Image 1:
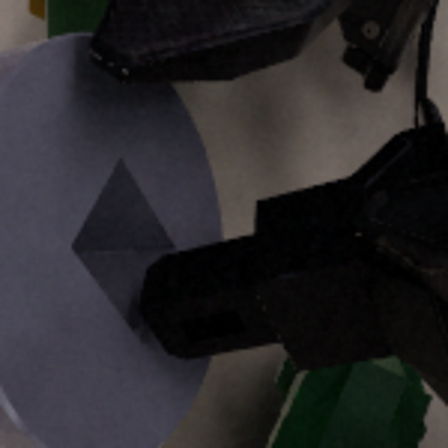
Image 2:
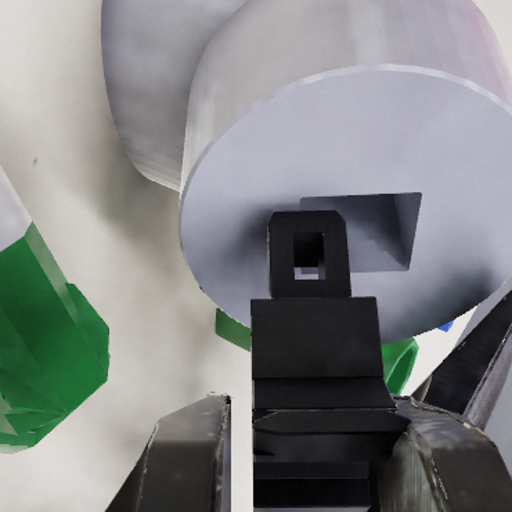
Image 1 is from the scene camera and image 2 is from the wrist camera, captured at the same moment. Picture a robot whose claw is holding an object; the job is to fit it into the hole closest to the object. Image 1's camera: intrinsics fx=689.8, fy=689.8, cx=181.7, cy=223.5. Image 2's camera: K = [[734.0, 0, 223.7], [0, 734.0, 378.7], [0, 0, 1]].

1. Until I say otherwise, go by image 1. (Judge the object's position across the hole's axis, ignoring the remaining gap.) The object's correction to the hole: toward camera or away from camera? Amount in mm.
Toward camera, 3.9 mm.

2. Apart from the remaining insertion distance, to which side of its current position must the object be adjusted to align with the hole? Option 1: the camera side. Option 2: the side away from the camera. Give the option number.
1

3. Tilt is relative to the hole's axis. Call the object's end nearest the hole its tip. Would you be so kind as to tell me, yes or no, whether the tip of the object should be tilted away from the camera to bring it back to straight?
Yes

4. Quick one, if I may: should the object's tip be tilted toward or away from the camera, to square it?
Away

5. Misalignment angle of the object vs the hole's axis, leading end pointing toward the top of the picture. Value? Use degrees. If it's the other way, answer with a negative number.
-10.3

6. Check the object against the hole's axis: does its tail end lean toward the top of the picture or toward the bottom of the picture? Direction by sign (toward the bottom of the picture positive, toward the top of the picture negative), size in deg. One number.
-10.3

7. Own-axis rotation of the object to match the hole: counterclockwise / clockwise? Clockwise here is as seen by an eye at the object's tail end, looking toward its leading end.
counterclockwise

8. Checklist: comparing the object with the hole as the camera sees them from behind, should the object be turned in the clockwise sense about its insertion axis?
No
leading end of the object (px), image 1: [156, 311]
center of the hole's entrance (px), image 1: [129, 247]
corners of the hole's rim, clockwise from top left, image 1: [120, 156], [176, 248], [138, 338], [70, 247]
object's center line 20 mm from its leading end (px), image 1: [289, 283]
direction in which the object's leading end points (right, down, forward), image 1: [-0.91, 0.23, 0.35]
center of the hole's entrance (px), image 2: [357, 235]
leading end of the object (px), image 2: [304, 224]
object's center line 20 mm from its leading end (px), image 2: [310, 334]
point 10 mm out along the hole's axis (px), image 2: [362, 278]
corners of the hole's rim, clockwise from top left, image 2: [300, 197], [422, 192], [408, 270], [299, 274]
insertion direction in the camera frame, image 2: [0.02, -0.80, 0.60]
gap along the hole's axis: 1.7 mm
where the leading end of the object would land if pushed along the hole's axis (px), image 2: [303, 217]
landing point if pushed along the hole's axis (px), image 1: [146, 311]

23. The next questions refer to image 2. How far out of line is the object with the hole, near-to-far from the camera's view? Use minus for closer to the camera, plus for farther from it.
-5.4 mm
